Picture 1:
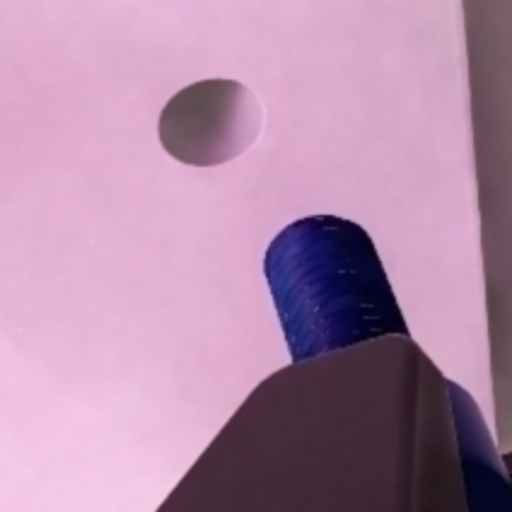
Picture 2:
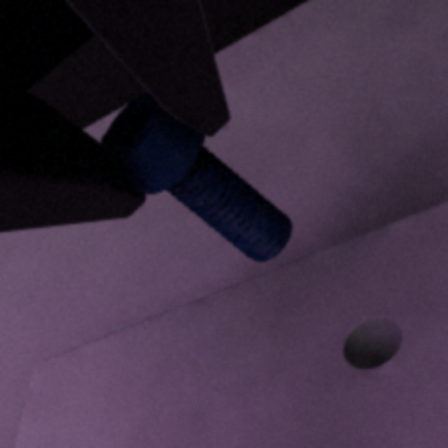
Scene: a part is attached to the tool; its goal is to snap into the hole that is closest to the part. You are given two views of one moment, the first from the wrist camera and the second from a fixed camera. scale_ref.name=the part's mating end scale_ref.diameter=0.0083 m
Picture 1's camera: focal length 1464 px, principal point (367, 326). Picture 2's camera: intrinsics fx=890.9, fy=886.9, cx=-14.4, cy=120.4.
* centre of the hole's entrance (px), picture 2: (371, 341)
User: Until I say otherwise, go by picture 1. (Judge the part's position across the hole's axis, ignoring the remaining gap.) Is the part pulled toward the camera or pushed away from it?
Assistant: pulled
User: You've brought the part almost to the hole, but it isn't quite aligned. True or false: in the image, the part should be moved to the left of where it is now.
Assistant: True
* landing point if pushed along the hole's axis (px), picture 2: (351, 326)
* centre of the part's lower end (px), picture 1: (318, 257)
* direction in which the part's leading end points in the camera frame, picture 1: [-0.23, -0.61, 0.76]
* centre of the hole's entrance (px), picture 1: (212, 124)
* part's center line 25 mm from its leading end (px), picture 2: (146, 139)
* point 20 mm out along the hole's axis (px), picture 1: (266, 282)
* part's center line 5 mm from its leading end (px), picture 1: (333, 297)
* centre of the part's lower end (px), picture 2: (270, 238)
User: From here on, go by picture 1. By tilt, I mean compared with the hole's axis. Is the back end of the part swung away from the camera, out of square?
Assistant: No
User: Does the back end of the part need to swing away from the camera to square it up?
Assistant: Yes
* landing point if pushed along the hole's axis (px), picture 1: (252, 85)
